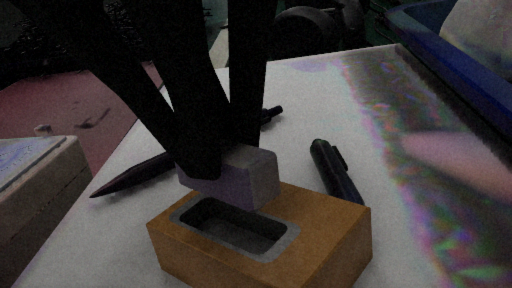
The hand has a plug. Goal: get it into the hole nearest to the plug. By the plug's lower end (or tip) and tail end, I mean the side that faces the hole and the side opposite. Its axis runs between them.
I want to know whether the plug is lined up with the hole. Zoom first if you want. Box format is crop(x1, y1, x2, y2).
crop(140, 118, 310, 288)
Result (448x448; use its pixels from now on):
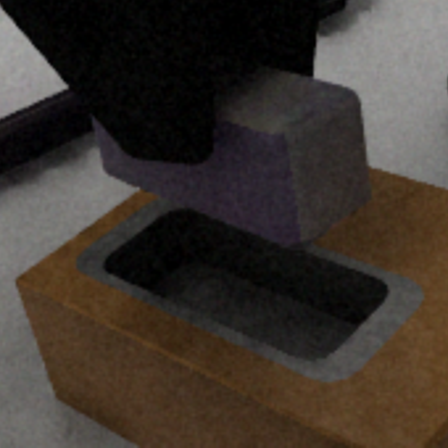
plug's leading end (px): (232, 194)
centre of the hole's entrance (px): (238, 276)
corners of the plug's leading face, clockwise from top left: (102, 181), (181, 141), (378, 208), (297, 262)
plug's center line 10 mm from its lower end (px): (220, 123)
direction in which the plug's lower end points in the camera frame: [0.13, 0.92, 0.36]
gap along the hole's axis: 9 mm
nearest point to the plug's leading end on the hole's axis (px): (224, 215)
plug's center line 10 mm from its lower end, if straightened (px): (217, 127)
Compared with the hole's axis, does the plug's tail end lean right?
yes
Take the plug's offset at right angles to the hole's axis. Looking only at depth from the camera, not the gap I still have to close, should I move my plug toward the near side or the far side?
Toward the near side.
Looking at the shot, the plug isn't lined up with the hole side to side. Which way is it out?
Right
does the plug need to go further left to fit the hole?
yes
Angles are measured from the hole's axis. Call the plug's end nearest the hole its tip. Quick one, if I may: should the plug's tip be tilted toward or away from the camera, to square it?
Away
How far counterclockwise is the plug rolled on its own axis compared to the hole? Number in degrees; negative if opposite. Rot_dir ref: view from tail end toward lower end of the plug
-4
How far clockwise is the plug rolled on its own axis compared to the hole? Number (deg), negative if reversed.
4
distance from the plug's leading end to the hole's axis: 4 mm
